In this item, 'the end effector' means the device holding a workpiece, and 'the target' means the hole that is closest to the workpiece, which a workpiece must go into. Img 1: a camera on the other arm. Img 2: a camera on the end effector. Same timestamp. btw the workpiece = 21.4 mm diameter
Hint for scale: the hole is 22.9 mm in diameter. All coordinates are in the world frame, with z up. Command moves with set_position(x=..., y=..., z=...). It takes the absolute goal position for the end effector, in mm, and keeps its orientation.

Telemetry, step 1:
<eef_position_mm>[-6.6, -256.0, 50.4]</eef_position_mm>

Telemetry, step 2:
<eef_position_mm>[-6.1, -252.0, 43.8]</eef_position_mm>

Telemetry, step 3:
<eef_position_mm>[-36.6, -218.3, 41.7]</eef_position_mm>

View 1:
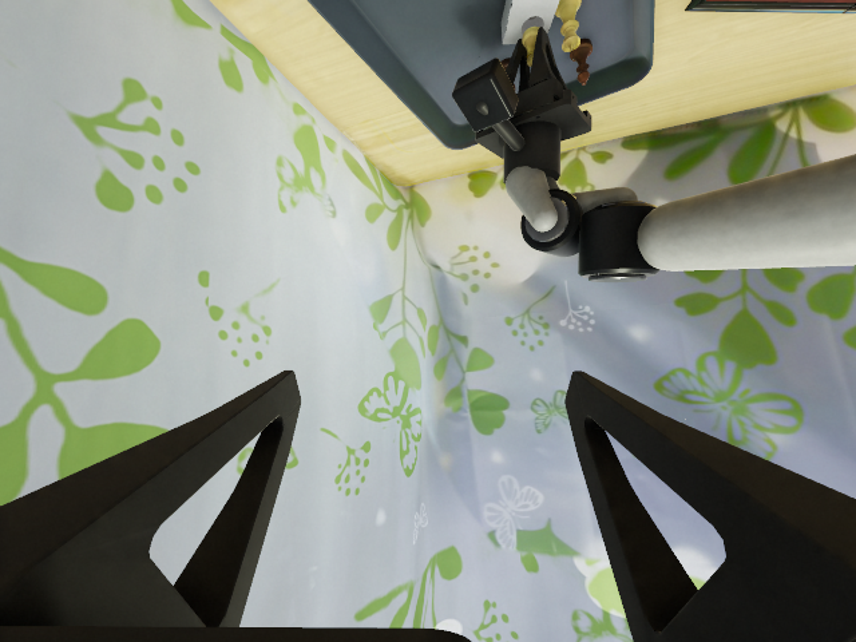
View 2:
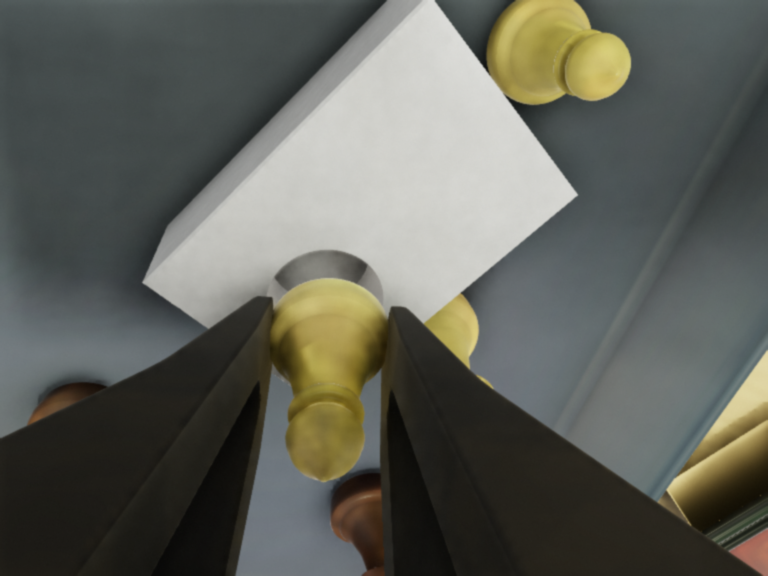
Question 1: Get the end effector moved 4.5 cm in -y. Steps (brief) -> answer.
Now at [-36.6, -218.3, 41.7]
Move by [0.0, -45.0, 0.0]
x: -36.6 + 0.0 = -36.6
y: -218.3 - 45.0 = -263.3
z: 41.7 + 0.0 = 41.7
Answer: set_position(x=-36.6, y=-263.3, z=41.7)
